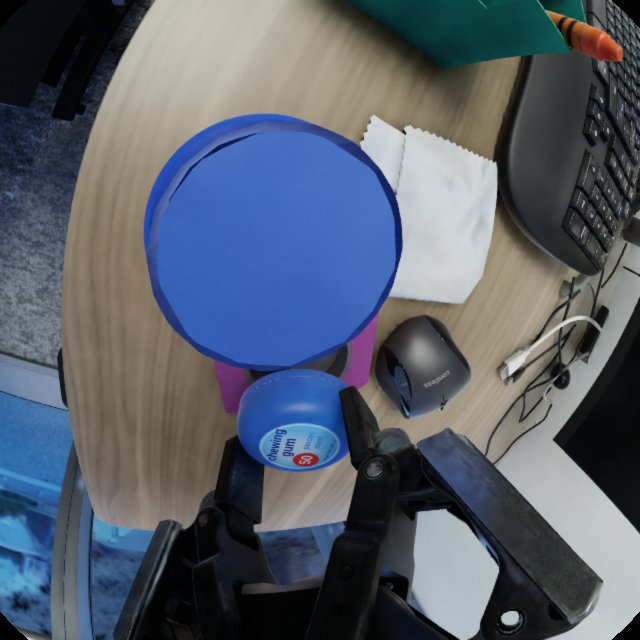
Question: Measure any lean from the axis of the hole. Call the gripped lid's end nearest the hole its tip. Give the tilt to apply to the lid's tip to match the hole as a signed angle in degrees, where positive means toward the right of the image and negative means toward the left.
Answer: -15°
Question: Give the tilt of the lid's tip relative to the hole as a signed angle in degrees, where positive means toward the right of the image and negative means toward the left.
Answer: +15°
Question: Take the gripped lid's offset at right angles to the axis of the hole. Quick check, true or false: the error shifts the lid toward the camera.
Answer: True
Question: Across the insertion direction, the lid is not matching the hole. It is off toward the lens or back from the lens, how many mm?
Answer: Toward the lens, 3.9 mm.
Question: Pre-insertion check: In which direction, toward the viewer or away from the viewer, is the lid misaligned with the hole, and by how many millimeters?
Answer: Toward the viewer, 3.9 mm
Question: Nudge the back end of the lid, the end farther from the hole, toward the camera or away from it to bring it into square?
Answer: Away from it
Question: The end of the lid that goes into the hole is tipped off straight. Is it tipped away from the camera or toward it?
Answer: away
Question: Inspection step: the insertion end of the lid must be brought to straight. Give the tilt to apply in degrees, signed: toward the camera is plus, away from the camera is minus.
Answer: 5°
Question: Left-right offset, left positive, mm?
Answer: 10.6 mm
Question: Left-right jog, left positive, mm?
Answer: -10.6 mm
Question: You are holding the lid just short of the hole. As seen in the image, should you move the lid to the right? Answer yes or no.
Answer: Yes
